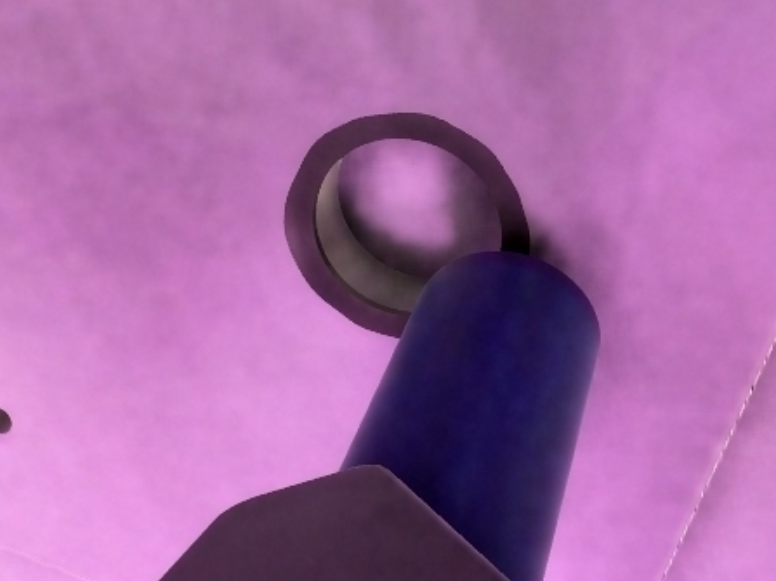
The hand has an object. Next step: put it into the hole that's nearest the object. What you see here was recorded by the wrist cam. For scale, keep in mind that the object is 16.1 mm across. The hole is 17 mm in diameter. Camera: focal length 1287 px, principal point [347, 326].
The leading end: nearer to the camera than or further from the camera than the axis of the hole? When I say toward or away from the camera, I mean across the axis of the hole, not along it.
Further

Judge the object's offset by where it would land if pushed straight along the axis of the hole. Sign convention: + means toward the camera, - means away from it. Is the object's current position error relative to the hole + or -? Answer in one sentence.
The error is -.

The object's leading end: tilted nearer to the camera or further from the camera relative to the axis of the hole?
Nearer

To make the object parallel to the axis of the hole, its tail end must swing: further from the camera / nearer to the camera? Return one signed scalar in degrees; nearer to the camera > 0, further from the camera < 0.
6
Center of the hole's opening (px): [405, 230]
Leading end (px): [507, 328]
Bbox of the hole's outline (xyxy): [313, 139, 501, 316]
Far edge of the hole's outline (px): [372, 307]
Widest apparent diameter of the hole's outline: 193 px
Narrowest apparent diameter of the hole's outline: 172 px
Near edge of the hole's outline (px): [441, 147]
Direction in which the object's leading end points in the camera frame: [0.29, -0.55, 0.78]
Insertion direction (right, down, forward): [0.27, -0.46, 0.84]
